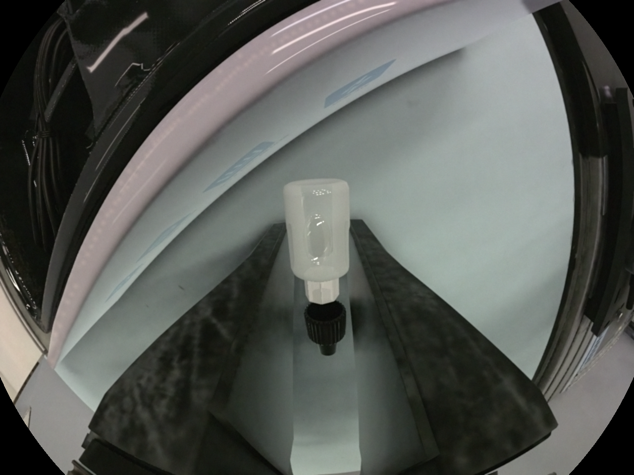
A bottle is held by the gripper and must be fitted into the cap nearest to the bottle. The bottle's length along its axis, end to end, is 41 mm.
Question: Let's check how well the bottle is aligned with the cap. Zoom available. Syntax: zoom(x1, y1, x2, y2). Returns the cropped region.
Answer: zoom(250, 190, 430, 370)
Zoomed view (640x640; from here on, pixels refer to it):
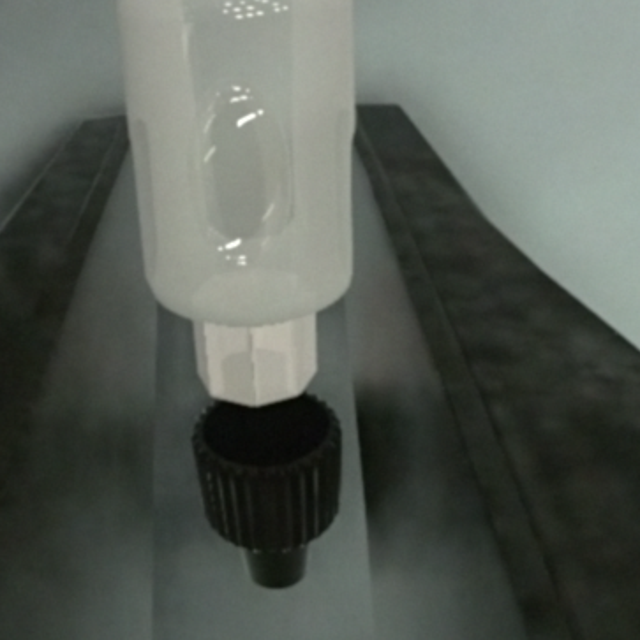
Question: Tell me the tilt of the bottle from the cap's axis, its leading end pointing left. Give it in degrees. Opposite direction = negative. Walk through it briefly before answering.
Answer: Leading end at [257, 371]
30 mm back along its center line: [239, 89]
If it were straight, that would be at [233, 91]
The difference has a component of 6.9 px right
At about 11.13 px/mm, that's 6.9 / 11.13 = 0.6 mm
Its tail end leans asin(0.6 / 30) = 1° that way, so its leading end points left
Final answer: 1
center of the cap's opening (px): [265, 426]
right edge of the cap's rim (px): [329, 420]
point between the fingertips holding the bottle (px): [250, 234]
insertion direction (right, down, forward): [0.08, 0.94, 0.34]
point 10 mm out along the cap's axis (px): [259, 349]
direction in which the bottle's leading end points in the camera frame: [0.06, 0.94, 0.33]
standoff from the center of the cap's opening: 6.9 mm
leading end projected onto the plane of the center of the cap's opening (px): [261, 424]
